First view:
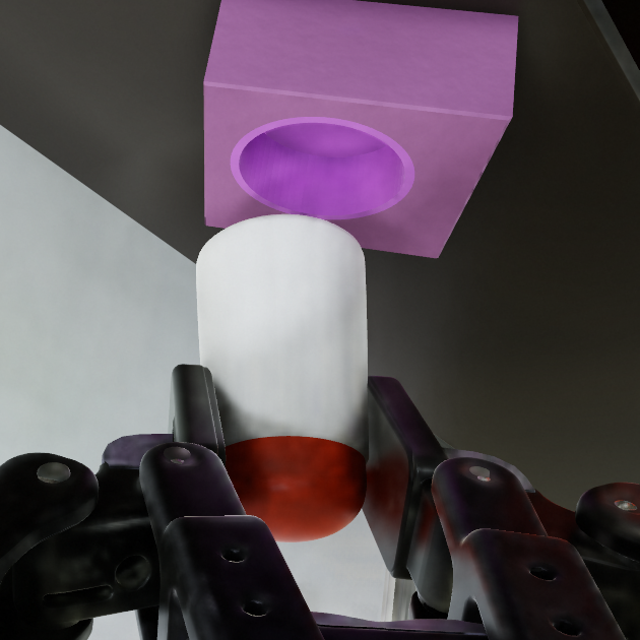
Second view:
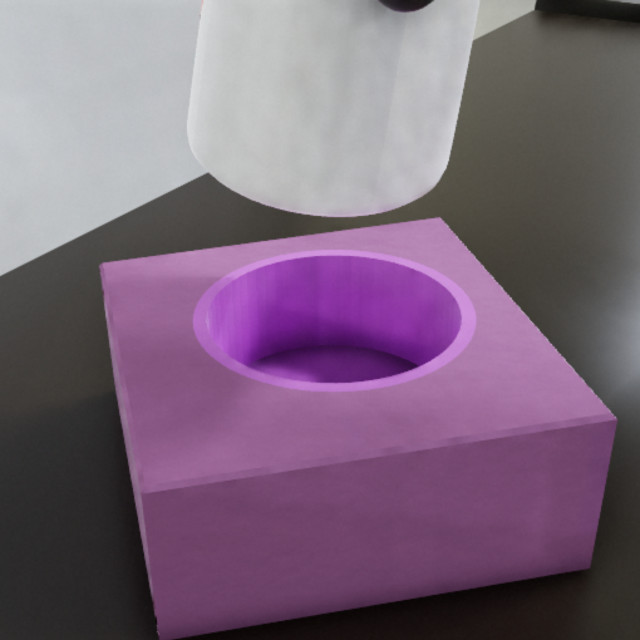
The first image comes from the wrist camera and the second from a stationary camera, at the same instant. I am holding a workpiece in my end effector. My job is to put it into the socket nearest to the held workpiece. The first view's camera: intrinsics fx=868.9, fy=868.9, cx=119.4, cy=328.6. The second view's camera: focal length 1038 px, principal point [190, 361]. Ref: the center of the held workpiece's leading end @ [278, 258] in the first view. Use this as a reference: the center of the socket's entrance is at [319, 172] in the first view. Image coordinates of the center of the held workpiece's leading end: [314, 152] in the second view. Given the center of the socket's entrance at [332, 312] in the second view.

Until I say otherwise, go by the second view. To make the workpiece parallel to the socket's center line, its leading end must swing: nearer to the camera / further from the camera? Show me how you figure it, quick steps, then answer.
If it were straight, the workpiece would be seen about 68° from end-on
It's seen about 61° from end-on
Its back end leans 68 - 61 = 7° nearer to the camera, so its leading end points further from the camera
Answer: Nearer

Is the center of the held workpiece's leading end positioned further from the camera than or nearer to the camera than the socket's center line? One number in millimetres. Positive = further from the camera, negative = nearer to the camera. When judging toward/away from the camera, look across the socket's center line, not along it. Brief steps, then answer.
The second view: leading end at [314, 152], socket at [332, 312]
The first view: leading end at [278, 258], socket at [319, 172]
Let g be the gap along the axis, d the offset away from the second view's camera, and s the offset to the right in the second view
s ≈ -2.3 mm
In the second view it looks 21.3 mm out along the axis: 0.86 g + 0.5 d = 21.3
In the first view it looks -5.7 mm across the axis (right is positive): -0.96 d + 0.29 s = -5.7
Solving: g = 21.7 mm, d = 5.2 mm
Answer: 5.2

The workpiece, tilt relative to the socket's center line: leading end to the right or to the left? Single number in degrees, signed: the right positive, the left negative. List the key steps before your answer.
Leading end at [314, 152]
10 mm back along its center line: [326, 82]
If it were straight, that would be at [314, 78]
The difference has a component of 11.9 px to the right
At about 7.93 px/mm, that's 11.9 / 7.93 = 1.5 mm
Its back end leans asin(1.5 / 10) = 9° that way, so its leading end points to the left
Answer: -9

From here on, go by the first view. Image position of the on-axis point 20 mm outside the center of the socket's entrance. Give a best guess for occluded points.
[307, 254]

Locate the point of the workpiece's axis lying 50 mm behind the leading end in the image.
[287, 489]

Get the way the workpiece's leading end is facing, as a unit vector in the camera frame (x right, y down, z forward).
[0.06, -0.87, 0.48]

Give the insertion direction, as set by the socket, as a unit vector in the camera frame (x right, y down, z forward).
[0.21, -0.91, 0.36]

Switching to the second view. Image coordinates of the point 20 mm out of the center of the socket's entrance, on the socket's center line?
[332, 178]

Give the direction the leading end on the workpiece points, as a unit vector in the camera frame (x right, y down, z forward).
[-0.07, 0.75, 0.65]

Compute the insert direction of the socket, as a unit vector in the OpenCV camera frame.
[0.07, 0.84, 0.54]

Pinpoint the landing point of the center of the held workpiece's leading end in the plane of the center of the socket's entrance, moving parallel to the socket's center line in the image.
[315, 294]

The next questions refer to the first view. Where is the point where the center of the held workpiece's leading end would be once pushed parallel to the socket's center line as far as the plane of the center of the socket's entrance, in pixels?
[293, 171]

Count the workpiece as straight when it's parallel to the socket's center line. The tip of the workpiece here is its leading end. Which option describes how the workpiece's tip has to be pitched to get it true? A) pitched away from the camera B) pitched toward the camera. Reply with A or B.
B

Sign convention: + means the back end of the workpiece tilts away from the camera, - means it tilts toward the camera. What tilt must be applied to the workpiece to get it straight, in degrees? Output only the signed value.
+6
